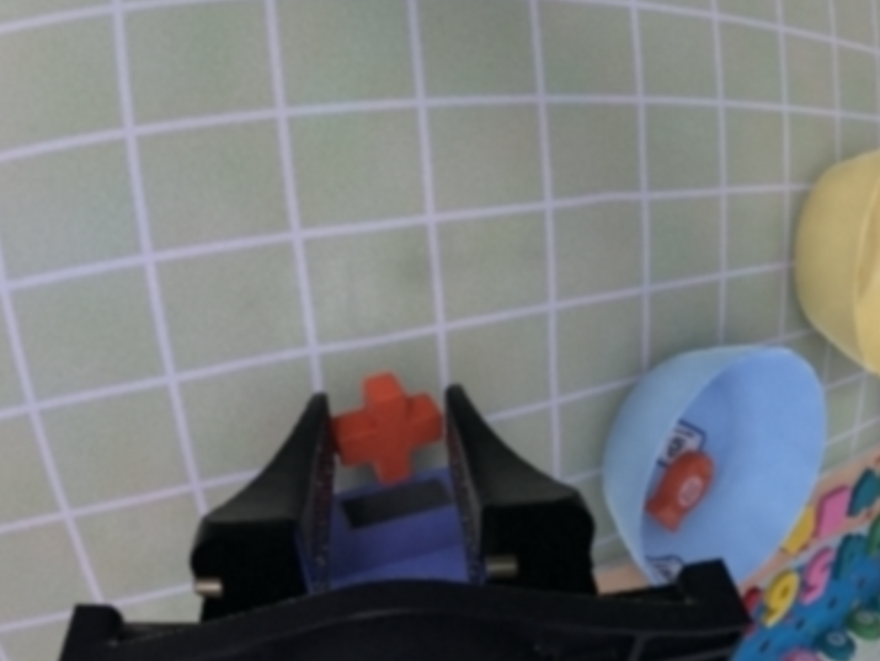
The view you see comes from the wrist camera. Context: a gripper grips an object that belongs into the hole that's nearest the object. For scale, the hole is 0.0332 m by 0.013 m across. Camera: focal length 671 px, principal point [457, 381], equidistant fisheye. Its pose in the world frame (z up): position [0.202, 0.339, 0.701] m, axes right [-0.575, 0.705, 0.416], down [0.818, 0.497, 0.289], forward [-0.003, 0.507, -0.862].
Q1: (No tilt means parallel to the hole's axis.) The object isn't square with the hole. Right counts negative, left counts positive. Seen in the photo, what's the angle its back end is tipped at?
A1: 4°
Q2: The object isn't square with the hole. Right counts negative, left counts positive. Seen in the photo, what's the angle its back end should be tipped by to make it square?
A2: -4°
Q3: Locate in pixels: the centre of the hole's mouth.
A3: [396, 502]
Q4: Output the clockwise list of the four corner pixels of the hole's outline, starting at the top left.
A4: [339, 501], [437, 477], [453, 503], [352, 529]
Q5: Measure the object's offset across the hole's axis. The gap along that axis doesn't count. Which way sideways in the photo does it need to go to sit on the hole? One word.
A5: right
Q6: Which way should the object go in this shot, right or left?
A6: It should go right.
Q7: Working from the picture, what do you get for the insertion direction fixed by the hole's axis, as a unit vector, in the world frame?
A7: [0.71, 0.65, -0.27]
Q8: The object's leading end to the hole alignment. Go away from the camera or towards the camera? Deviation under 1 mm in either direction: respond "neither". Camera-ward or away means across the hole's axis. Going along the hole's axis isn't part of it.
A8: towards
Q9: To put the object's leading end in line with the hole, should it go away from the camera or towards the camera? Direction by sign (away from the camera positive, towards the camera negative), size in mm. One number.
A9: -7
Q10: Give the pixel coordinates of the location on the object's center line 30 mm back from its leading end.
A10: [384, 393]
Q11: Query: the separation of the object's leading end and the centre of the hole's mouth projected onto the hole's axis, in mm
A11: 7 mm
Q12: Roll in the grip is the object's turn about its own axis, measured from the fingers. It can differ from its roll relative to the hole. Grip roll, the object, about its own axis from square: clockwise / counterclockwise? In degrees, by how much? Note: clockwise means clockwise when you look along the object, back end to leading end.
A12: counterclockwise, 17 deg
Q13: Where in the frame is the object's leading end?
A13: [390, 470]
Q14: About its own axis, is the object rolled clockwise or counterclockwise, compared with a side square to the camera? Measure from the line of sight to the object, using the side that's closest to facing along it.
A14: counterclockwise
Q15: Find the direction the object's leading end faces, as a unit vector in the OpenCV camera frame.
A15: [0.00, 0.82, 0.58]
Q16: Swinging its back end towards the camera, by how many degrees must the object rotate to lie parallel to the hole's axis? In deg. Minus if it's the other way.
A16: -1
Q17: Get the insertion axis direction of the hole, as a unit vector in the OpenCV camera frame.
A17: [-0.07, 0.83, 0.56]
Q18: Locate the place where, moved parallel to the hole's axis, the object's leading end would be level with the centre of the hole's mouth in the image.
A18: [390, 487]
